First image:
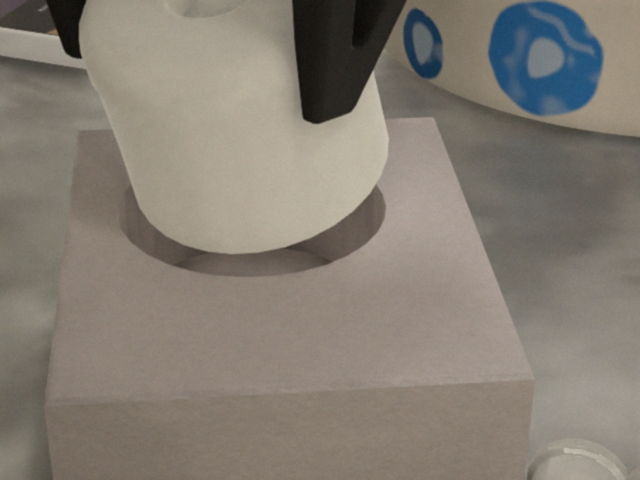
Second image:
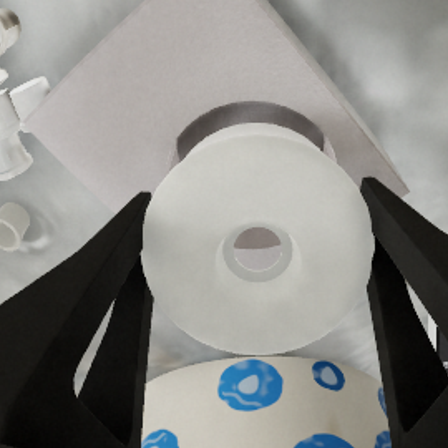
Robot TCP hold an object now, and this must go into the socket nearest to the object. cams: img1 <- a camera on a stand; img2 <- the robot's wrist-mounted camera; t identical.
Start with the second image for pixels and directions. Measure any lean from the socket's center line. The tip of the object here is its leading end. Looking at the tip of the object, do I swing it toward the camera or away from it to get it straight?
Toward
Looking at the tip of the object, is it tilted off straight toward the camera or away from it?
Away
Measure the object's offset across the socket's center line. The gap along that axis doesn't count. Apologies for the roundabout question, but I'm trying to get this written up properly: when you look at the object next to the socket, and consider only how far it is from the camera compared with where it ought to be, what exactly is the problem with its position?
It's too far from the camera
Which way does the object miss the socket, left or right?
right
